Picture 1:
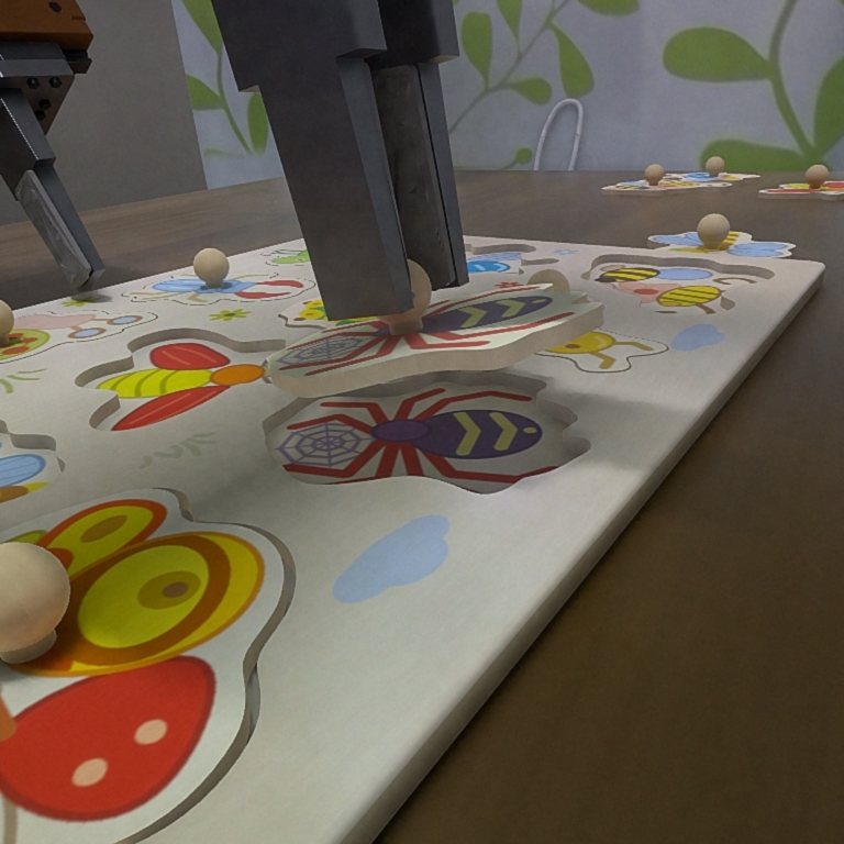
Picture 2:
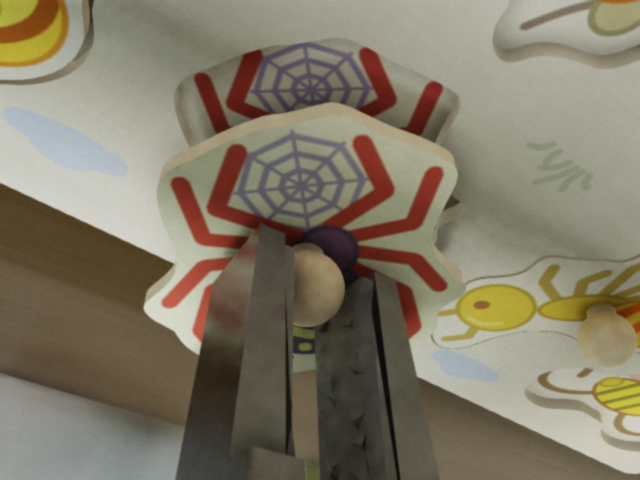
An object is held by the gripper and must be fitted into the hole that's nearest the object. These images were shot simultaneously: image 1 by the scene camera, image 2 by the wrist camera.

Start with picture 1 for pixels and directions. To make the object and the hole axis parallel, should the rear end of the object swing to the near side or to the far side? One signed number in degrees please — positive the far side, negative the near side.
-6
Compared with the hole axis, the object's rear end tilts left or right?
Left
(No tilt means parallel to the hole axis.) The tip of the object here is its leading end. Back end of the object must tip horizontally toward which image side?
Right
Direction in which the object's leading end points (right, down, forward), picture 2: [-0.03, -0.70, 0.72]
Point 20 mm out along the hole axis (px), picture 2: (298, 266)
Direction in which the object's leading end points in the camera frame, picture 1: [0.21, 0.93, 0.31]
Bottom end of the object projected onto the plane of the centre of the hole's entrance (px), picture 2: (310, 189)
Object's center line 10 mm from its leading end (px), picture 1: (420, 291)
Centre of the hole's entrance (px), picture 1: (423, 422)
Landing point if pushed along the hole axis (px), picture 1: (435, 421)
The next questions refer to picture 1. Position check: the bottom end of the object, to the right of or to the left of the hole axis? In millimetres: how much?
2 mm right
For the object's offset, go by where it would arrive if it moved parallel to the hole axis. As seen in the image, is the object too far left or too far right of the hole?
Too far right
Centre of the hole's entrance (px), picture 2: (309, 180)
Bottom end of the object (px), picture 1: (431, 343)
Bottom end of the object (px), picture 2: (302, 258)
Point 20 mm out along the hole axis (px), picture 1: (418, 326)
